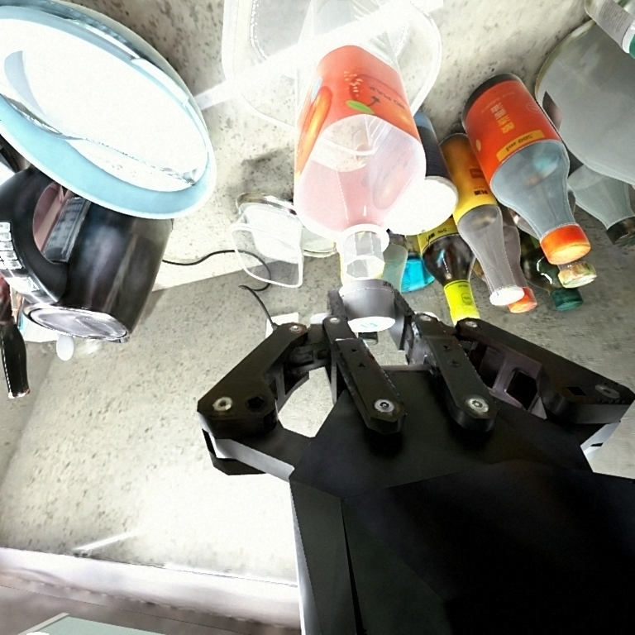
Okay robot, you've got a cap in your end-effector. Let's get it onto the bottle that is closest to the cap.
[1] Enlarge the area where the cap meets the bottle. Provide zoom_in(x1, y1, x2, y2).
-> zoom_in(280, 230, 410, 360)
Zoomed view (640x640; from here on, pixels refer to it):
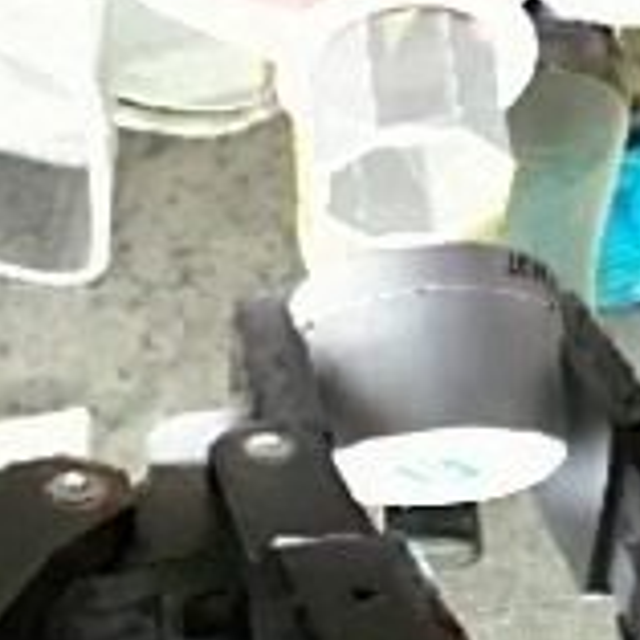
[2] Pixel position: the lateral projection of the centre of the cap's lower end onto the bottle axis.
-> (420, 294)
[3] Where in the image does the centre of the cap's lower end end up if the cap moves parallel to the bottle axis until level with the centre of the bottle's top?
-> (409, 192)
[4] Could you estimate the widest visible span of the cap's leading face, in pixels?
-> 266 px
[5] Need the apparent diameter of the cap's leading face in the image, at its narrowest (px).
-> 99 px
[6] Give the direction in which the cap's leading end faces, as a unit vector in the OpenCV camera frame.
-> [-0.04, -0.96, 0.29]
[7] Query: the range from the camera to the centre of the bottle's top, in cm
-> 17.1 cm
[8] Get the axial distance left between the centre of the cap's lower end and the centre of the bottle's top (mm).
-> 15.0 mm
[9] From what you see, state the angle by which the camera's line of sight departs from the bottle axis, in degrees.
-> 55.1°
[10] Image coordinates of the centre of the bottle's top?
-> (408, 191)
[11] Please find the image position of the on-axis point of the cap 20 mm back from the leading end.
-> (437, 455)
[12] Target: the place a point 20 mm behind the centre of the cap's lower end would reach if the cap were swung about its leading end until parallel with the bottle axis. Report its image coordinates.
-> (439, 446)
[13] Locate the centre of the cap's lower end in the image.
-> (421, 295)
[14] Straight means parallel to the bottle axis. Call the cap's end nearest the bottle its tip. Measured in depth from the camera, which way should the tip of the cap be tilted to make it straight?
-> Away from the camera
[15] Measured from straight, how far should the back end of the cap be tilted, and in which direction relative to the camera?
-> 8.3°, toward the camera
